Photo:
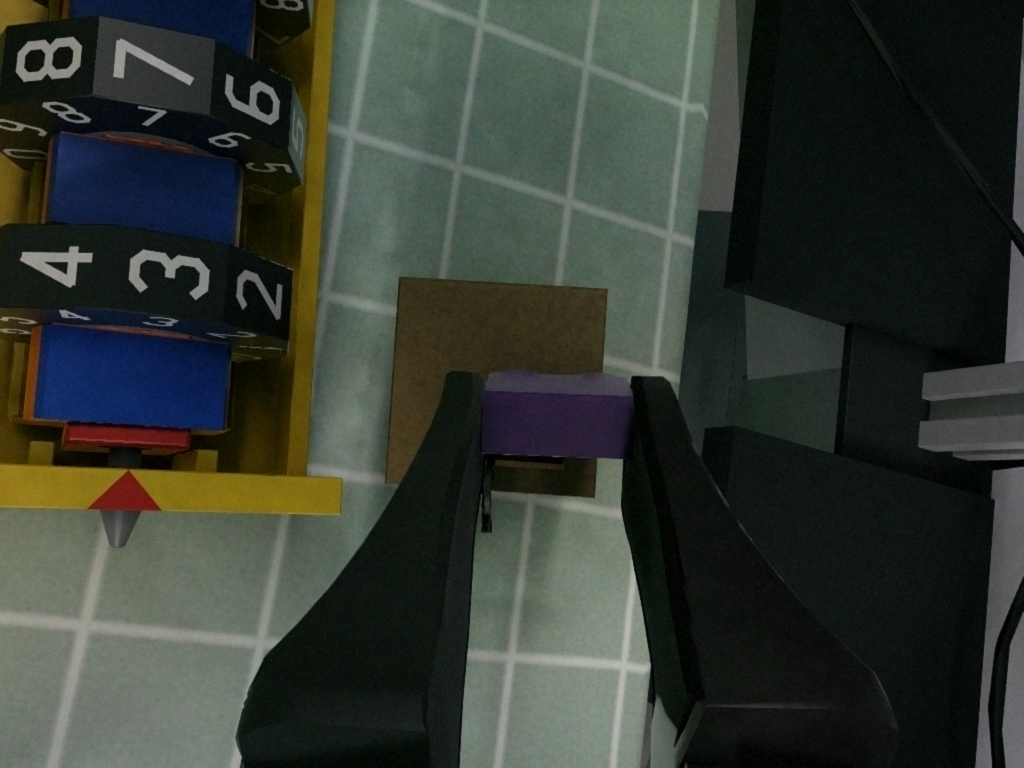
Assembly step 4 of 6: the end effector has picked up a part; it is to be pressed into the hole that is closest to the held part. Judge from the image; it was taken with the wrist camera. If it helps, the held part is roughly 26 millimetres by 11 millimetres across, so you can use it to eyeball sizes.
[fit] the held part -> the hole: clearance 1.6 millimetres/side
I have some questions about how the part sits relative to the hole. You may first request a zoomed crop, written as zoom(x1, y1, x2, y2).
zoom(390, 200, 770, 580)
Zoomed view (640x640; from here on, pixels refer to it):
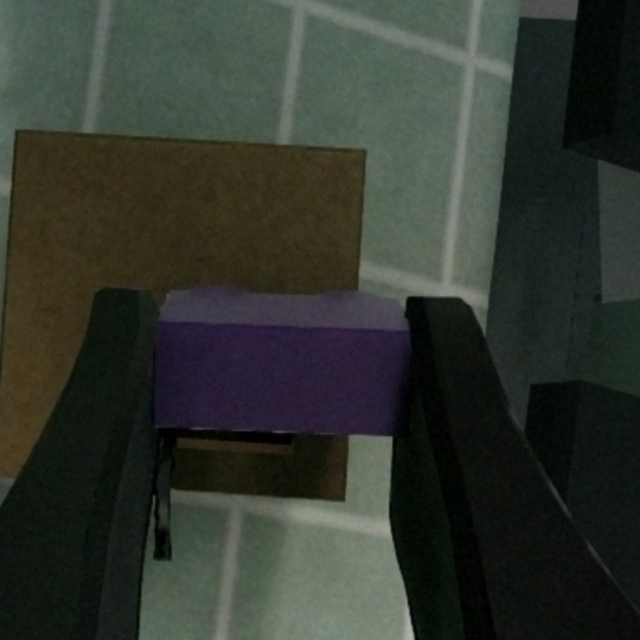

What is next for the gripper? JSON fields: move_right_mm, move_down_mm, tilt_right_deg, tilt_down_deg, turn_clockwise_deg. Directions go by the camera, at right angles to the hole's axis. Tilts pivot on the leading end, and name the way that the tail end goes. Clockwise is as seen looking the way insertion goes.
{"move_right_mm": -12.5, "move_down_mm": 12.3, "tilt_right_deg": 0, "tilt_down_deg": -12, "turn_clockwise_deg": 1}

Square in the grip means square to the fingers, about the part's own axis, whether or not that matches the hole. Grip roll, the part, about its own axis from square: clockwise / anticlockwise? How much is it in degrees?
1.4° clockwise
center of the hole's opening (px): (191, 396)
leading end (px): (282, 302)
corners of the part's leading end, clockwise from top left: (191, 283), (375, 290), (374, 321), (190, 314)
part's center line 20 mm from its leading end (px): (282, 330)

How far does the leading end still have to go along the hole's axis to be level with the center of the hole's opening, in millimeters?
Unclear when looking along the axis: roughly 0 to 16 mm. A side view would settle it.
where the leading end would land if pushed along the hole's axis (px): (282, 305)
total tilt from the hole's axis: 12.0°
